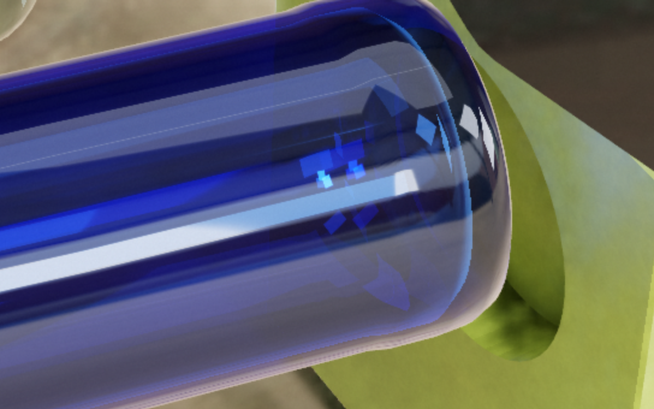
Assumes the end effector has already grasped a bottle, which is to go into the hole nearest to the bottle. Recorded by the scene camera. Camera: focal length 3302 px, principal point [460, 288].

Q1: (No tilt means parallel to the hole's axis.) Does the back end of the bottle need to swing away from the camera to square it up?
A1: No
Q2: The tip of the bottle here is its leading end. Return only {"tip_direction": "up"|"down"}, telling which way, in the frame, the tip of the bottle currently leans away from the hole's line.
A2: {"tip_direction": "down"}
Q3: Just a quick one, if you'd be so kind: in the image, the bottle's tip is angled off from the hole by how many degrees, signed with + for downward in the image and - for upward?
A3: +7°
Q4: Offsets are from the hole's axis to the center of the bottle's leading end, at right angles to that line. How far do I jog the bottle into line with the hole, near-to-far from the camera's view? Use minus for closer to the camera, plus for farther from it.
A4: +14 mm
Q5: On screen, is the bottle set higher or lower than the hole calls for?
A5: higher
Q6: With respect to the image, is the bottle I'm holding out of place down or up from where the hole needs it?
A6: up
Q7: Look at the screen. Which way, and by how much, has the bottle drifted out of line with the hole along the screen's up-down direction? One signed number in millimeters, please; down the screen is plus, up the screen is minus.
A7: -9 mm
